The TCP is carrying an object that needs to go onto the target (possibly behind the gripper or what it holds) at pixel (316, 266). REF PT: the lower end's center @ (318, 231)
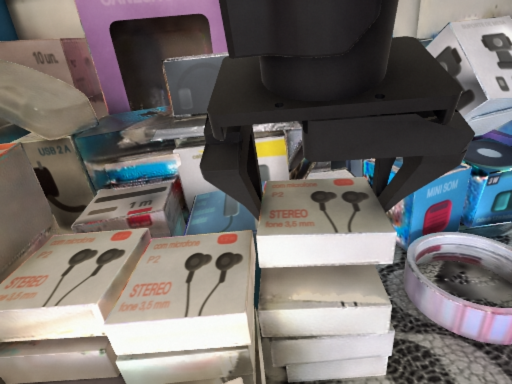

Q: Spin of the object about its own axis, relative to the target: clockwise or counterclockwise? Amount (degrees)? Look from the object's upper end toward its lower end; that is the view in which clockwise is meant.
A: 1° clockwise

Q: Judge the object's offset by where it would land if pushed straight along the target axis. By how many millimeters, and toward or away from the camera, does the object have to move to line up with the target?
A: 15.2 mm toward the camera.

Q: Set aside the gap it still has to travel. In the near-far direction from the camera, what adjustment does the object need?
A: Move it nearer the camera.

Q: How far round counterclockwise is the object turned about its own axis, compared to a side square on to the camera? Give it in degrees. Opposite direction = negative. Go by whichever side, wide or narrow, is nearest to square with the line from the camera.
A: 5
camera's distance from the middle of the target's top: 21.6 cm
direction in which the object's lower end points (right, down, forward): [0.09, 0.89, 0.44]
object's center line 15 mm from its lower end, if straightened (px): (317, 212)
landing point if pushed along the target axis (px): (319, 251)
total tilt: 2°
